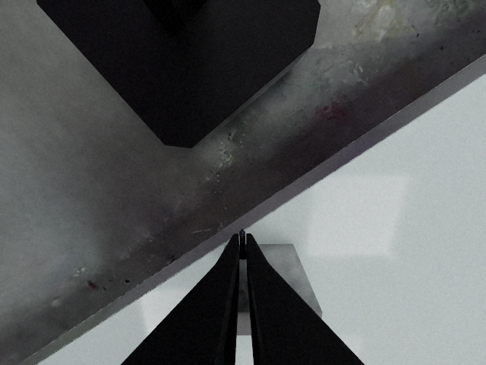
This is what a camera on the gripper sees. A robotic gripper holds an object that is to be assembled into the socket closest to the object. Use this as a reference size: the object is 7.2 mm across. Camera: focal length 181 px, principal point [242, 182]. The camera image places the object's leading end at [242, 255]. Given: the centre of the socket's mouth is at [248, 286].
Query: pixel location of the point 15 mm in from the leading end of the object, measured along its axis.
[242, 234]
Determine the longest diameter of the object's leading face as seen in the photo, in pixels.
12 px
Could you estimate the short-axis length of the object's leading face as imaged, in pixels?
9 px
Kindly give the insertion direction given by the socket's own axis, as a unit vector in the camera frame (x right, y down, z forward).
[0.02, 0.96, 0.29]
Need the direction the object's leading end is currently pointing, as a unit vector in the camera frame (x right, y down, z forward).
[0.02, 0.93, 0.36]
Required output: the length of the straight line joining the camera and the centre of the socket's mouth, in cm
12.6 cm
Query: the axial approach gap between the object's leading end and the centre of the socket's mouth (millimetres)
19.7 mm
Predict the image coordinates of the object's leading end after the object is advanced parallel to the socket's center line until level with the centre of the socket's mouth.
[243, 281]
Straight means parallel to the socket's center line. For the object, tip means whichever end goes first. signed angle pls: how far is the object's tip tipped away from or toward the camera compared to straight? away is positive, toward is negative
+4°
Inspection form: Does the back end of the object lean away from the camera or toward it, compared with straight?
The back end leans 4° toward the camera.
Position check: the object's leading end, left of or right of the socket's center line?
left
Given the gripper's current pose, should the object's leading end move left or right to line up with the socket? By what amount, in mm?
right, 2.9 mm
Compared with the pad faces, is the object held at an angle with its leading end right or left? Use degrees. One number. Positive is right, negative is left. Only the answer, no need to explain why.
0
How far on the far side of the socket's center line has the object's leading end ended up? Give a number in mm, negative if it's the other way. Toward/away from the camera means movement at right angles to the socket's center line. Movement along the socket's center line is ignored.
3.6
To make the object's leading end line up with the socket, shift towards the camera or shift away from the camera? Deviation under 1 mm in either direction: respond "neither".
towards
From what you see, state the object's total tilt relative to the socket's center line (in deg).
4°
